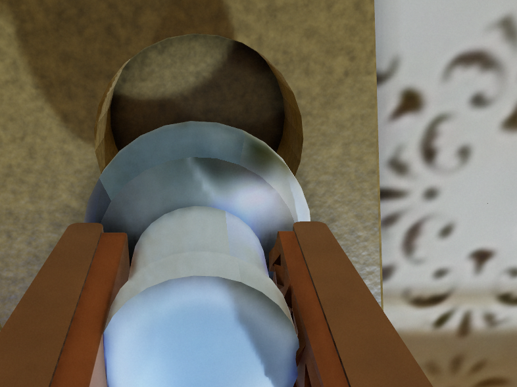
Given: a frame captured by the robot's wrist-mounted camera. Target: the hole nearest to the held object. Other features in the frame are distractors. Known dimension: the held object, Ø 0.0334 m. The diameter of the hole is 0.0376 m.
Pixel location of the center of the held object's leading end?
(198,229)
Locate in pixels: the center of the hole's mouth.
(199,145)
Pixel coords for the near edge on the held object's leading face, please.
(192,120)
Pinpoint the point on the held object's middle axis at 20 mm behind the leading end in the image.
(199,295)
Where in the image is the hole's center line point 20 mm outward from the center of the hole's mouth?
(202,180)
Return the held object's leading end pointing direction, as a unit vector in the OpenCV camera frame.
[-0.04, -0.41, 0.91]
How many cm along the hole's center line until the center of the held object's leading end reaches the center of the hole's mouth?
Unclear when looking along the axis: probably 1.6 to 2.7 cm. A look from the side would settle it.
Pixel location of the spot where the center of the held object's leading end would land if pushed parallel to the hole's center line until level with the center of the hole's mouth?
(196,189)
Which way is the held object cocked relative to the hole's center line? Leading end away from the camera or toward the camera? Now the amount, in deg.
1° away
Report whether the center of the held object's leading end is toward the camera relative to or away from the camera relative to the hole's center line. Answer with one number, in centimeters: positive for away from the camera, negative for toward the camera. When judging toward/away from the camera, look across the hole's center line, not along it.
0.8
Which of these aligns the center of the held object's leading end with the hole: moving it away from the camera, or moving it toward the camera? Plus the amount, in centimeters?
0.8 cm toward
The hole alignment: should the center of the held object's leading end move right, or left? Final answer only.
Right
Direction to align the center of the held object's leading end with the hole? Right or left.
Right
